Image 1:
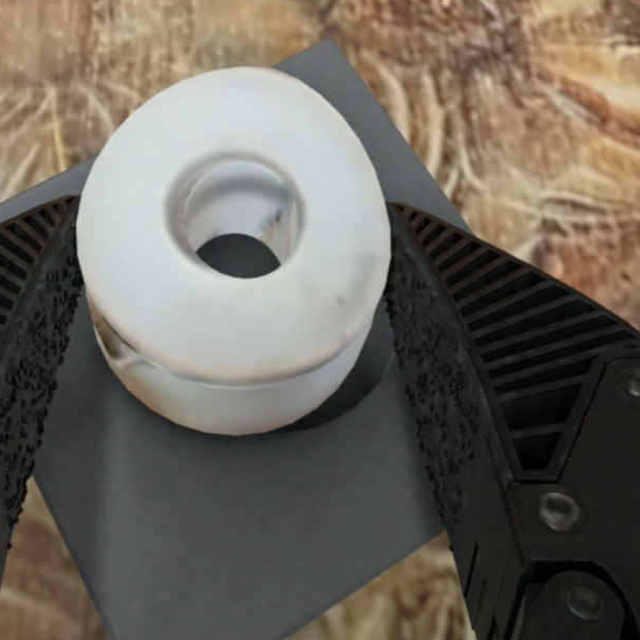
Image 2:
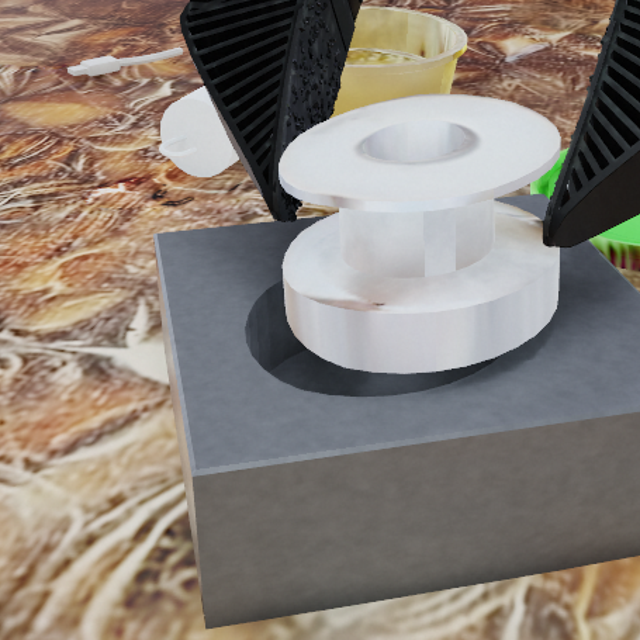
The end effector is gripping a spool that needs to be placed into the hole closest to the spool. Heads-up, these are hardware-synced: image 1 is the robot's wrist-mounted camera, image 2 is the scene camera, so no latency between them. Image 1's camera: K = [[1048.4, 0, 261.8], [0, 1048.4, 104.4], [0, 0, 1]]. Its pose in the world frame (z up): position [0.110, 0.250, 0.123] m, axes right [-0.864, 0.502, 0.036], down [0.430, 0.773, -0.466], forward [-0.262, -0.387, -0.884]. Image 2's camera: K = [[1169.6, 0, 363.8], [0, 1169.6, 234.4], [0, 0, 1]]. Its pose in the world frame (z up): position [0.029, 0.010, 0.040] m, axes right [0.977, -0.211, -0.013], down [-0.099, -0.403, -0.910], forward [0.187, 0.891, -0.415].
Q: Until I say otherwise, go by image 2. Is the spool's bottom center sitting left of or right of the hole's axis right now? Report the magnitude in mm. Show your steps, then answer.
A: Bottom at (415, 295), hole at (375, 319)
Gap along the axis ≈ 5.4 mm
Pushed straight in, it lands at (414, 320)
Its miss has a component of 39.5 px right
Scale that way ≈ 5.27 px/mm
Offset = 39.5 / 5.27 = 7.5 mm
Answer: right, 7.5 mm
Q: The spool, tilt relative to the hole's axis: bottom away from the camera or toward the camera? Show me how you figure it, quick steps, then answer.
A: Bottom at (415, 295)
30 mm back along its center line: (410, 146)
If it were straight, that would be at (415, 144)
The difference has a component of 1.6 px toward the camera
At about 1.96 px/mm, that's 1.6 / 1.96 = 0.8 mm
Its top leans asin(0.8 / 30) = 2° that way, so its bottom points away from the camera
Answer: away
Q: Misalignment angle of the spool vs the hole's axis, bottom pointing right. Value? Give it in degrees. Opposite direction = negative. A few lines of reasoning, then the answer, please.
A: Bottom at (415, 295)
30 mm back along its center line: (410, 146)
If it were straight, that would be at (415, 144)
The difference has a component of 5.0 px left
At about 5.67 px/mm, that's 5.0 / 5.67 = 0.9 mm
Its top leans asin(0.9 / 30) = 2° that way, so its bottom points right
Answer: 2
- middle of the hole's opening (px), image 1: (274, 281)
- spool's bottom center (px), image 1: (236, 281)
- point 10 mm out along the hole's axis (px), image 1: (277, 263)
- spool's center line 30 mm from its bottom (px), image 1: (243, 214)
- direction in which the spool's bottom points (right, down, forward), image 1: [-0.06, 0.50, 0.87]
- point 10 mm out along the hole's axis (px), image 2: (374, 272)
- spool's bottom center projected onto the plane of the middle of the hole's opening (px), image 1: (235, 290)
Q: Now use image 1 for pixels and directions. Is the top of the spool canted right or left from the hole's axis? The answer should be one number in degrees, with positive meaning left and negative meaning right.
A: -1
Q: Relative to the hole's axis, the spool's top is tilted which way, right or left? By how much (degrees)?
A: right, 1°
